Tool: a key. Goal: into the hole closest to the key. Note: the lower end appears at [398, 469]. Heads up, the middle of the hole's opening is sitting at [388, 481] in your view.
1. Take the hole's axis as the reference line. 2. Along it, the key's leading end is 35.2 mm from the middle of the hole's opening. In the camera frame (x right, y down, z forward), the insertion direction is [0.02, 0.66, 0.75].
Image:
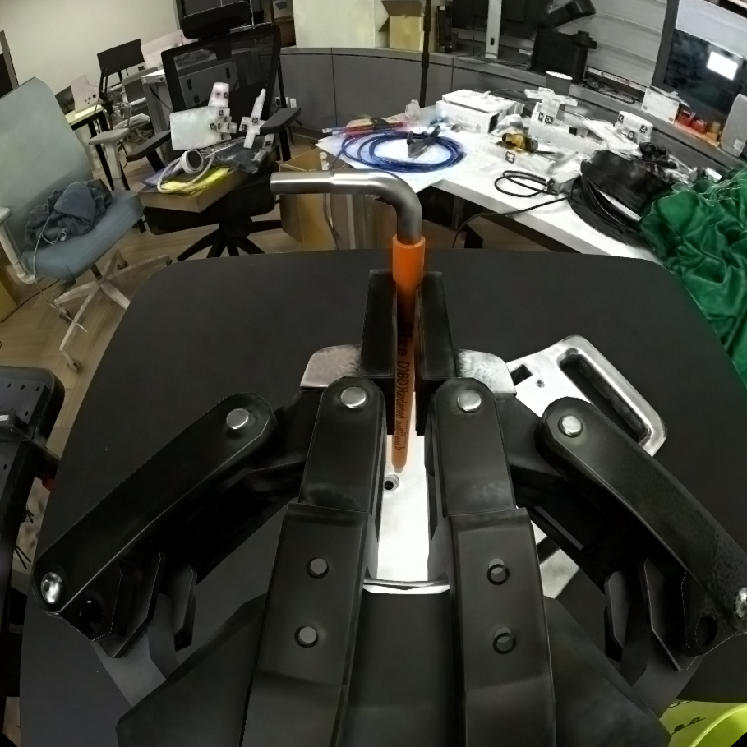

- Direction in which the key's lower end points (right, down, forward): [0.04, 0.66, 0.75]
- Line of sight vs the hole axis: 19 degrees
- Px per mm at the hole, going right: 1.6
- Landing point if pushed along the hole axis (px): [396, 489]
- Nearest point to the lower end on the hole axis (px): [389, 461]
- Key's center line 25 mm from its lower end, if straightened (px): [400, 451]
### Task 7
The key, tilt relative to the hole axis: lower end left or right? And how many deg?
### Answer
1 degree right
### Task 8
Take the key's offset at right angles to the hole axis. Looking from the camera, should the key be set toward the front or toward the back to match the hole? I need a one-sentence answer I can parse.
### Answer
It should be set toward the back.
